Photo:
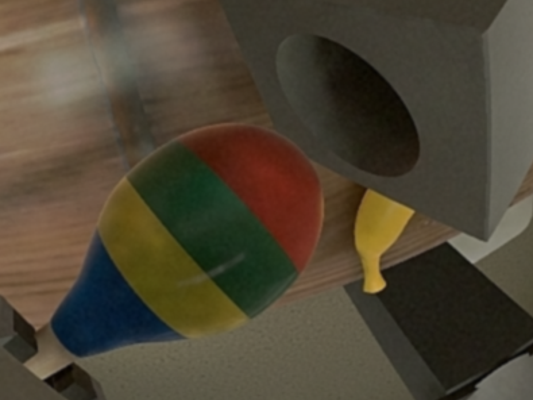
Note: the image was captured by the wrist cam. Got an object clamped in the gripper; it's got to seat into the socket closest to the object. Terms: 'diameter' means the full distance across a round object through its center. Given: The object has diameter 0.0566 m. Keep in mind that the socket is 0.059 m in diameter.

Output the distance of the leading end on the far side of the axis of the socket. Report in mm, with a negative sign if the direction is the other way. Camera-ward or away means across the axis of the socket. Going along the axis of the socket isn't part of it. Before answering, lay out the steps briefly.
Leading end at [299, 152], socket at [342, 110]
Gap along the axis ≈ 18.9 mm
Pushed straight in, it lands at [337, 114]
Its miss has a component of 5.3 px further from the camera
Scale that way ≈ 1.46 px/mm
Offset = 5.3 / 1.46 = 3.6 mm
Final answer: 3.6
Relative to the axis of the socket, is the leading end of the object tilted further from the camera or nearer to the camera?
nearer
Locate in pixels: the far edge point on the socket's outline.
[315, 137]
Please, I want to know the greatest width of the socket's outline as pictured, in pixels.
181 px
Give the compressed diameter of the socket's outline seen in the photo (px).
90 px
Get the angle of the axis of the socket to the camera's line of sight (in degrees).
61°
